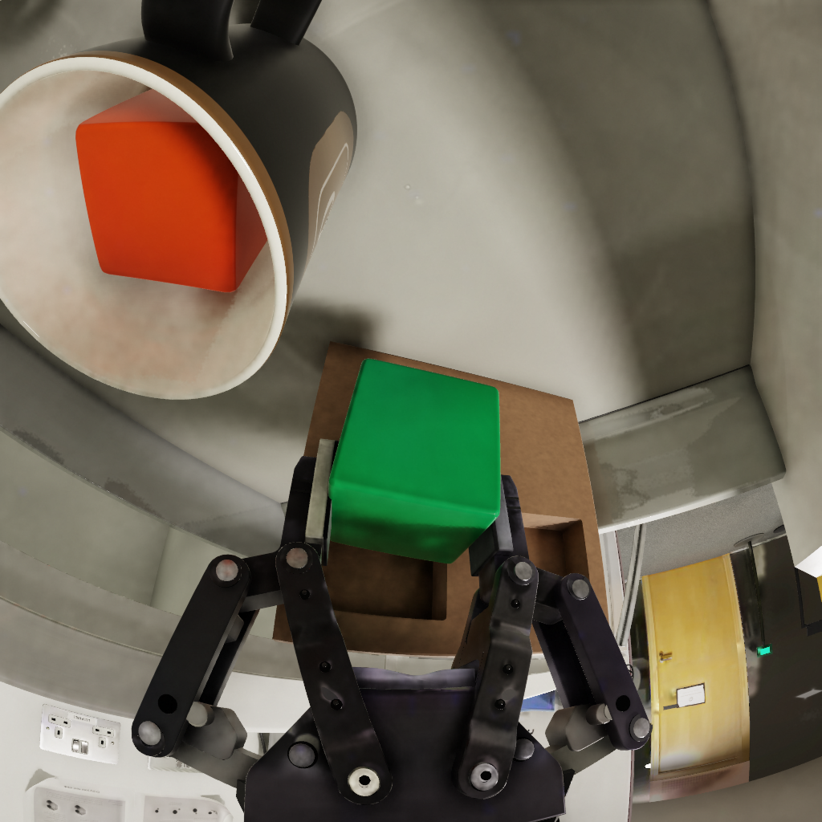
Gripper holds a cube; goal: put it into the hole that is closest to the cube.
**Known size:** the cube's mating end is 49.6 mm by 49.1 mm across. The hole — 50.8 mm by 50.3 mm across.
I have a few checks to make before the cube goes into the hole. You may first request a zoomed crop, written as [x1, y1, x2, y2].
[200, 340, 570, 710]
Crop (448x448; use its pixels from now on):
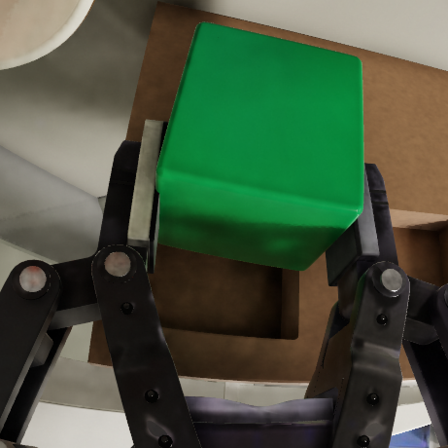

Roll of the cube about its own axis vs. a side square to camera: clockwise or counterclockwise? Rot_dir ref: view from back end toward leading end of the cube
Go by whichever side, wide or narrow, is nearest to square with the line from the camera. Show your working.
Across its leading end, its midline runs from [169, 175] to [311, 204]
Square to the camera, that would run from [173, 165] to [309, 215]
So it's rolled about 10° counterclockwise
Answer: counterclockwise

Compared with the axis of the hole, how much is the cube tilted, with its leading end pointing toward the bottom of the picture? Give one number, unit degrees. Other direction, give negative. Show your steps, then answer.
Leading end at [241, 191]
30 mm back along its center line: [258, 146]
If it were straight, that would be at [268, 151]
The difference has a component of 4.0 px toward the top of the picture
At about 3.12 px/mm, that's 4.0 / 3.12 = 1.3 mm
Its back end leans asin(1.3 / 30) = 2° that way, so its leading end points toward the bottom of the picture
Answer: 2

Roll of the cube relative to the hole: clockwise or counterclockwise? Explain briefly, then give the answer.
Across its leading end, its midline runs from [169, 175] to [311, 204]
Matched to the hole, that would run from [168, 181] to [311, 198]
So it's rolled about 5° clockwise
Answer: clockwise

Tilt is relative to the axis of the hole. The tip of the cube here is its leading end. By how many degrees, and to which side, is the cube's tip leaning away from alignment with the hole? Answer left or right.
6 degrees, right

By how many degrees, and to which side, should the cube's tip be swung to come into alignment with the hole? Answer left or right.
6 degrees, left

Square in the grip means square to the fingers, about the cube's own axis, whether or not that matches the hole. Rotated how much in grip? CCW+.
-7°

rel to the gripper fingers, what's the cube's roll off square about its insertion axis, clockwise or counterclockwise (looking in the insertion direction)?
clockwise

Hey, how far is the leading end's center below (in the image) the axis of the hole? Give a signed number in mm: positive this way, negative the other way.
-22.2
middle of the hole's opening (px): [226, 257]
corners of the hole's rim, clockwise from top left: [159, 173], [300, 197], [298, 340], [138, 324]
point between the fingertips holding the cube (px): [248, 143]
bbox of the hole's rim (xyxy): [138, 173, 300, 340]
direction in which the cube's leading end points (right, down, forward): [-0.18, 0.60, 0.78]
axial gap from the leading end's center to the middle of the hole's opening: 4.2 mm
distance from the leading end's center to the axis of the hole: 22.5 mm
